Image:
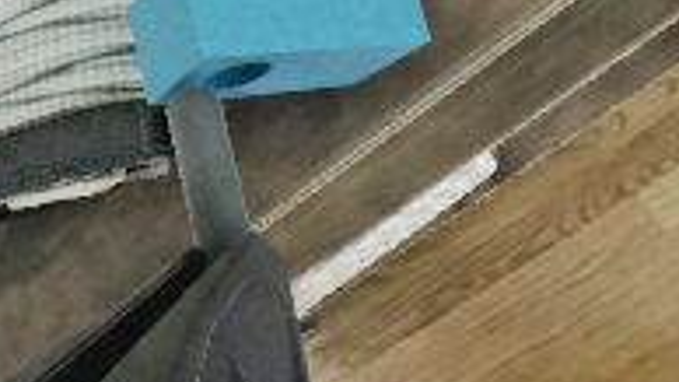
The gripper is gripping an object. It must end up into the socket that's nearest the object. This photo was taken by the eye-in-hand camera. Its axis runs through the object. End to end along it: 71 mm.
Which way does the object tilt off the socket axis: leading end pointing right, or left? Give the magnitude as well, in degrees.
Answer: 0 degrees

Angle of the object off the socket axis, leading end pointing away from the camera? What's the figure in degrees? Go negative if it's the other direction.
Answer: 0

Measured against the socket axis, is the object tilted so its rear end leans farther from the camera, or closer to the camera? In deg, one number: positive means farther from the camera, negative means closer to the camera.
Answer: 0

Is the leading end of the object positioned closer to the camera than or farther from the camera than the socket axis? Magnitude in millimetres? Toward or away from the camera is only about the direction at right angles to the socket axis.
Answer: Hard to tell from this view: somewhere between 13.0 mm closer and 2.0 mm closer. A closer look or another angle would help.
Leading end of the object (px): (190, 94)
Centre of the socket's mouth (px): (234, 77)
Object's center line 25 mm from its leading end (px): (219, 219)
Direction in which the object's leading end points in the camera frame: [-0.23, -0.96, 0.14]
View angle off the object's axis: 75 degrees
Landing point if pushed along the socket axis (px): (187, 82)
